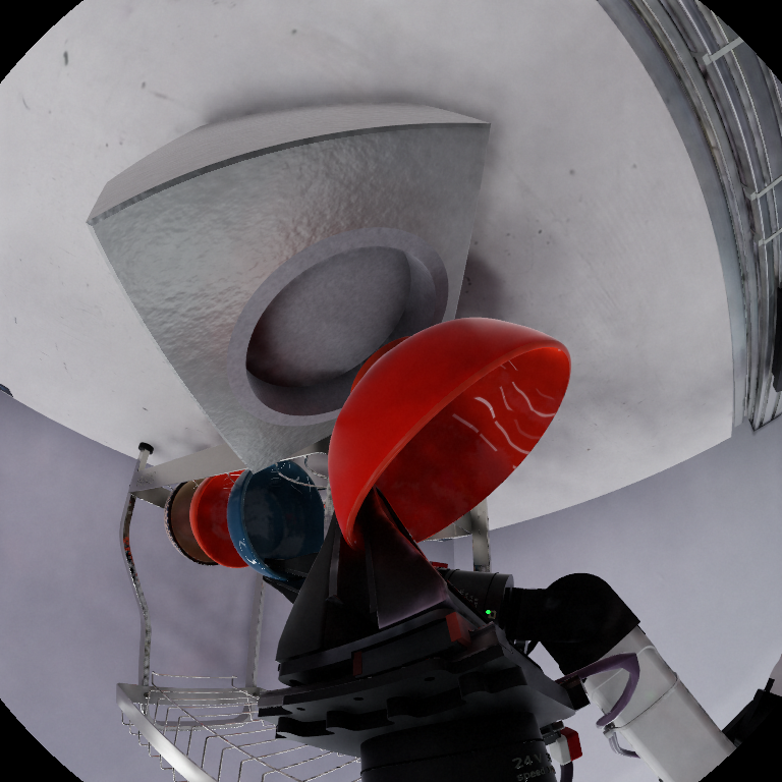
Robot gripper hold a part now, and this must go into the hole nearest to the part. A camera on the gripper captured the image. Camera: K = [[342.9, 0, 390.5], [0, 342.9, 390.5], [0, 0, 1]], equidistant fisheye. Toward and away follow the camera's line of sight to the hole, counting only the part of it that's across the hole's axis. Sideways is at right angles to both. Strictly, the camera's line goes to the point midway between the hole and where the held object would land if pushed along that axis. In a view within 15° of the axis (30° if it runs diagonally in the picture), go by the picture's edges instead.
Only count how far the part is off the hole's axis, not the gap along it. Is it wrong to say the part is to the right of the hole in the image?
No
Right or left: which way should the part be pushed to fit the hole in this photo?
It should be pushed to the left.
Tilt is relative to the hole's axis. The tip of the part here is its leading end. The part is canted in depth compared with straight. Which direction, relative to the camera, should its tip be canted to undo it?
Toward the camera
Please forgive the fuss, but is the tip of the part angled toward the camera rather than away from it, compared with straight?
No
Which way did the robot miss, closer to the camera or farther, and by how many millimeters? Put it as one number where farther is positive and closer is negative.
+33.2 mm
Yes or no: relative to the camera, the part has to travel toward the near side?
Yes
